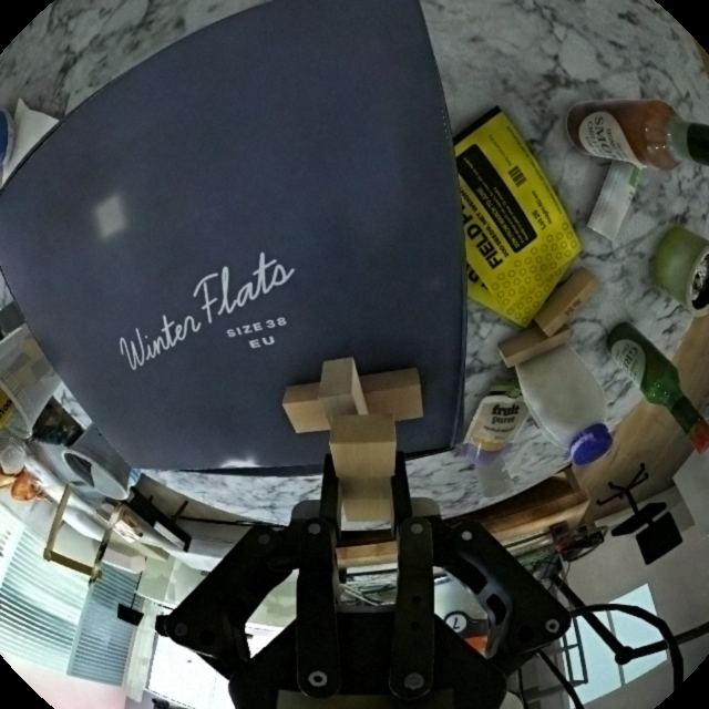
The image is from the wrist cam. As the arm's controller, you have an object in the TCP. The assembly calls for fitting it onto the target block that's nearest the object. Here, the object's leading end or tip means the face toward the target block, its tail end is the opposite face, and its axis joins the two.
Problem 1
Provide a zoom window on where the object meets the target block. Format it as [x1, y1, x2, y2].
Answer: [270, 350, 460, 540]
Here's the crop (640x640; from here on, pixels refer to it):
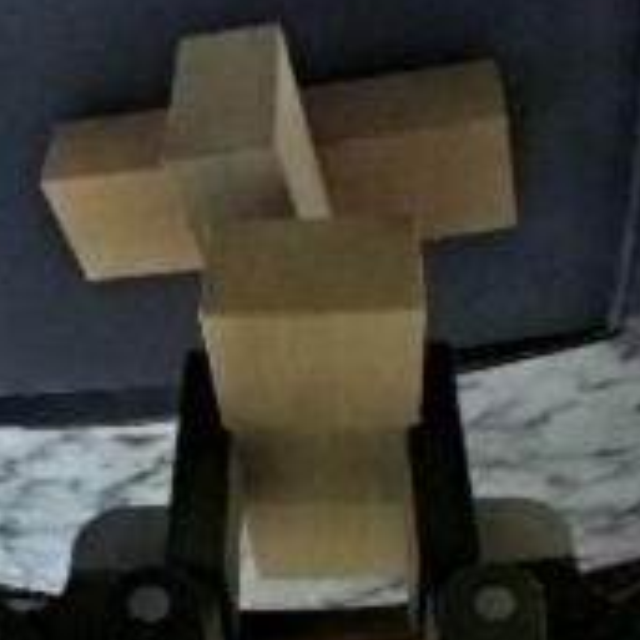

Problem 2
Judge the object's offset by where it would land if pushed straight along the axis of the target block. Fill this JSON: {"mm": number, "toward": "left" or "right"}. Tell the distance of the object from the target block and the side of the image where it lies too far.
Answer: {"mm": 6.0, "toward": "right"}

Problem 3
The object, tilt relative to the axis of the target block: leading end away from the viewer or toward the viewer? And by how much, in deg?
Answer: 1 degree toward

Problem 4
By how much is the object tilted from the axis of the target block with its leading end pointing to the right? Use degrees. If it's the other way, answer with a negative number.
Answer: 0

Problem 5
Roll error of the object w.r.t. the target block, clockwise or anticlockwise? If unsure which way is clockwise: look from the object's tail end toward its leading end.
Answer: clockwise

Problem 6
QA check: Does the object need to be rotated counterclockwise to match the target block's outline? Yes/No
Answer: Yes

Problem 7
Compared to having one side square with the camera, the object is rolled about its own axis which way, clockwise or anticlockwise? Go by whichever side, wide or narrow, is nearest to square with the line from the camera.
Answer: anticlockwise

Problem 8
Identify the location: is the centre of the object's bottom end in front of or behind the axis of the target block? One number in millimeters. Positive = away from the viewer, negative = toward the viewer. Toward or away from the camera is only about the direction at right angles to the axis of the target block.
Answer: +4.4

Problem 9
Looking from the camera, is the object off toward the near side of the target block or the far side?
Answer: Far side

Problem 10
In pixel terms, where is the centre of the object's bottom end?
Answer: (323, 388)

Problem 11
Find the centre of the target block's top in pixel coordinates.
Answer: (282, 335)

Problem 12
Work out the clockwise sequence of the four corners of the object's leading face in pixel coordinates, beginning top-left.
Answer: (206, 219), (416, 210), (405, 501), (258, 505)

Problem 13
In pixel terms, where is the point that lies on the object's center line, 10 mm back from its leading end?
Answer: (324, 446)

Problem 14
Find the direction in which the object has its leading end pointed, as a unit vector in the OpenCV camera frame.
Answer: [0.01, -0.60, 0.80]

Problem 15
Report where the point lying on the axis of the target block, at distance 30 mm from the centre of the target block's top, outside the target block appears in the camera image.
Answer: (278, 515)

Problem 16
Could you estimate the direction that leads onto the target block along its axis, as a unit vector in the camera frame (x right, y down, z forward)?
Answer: [0.01, -0.59, 0.81]

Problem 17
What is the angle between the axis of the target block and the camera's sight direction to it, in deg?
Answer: 53

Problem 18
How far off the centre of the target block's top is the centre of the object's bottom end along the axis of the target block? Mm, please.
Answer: 6.5 mm

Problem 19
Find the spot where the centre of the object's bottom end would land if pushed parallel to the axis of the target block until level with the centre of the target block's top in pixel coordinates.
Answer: (323, 352)

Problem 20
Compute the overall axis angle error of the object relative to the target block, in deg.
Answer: 1
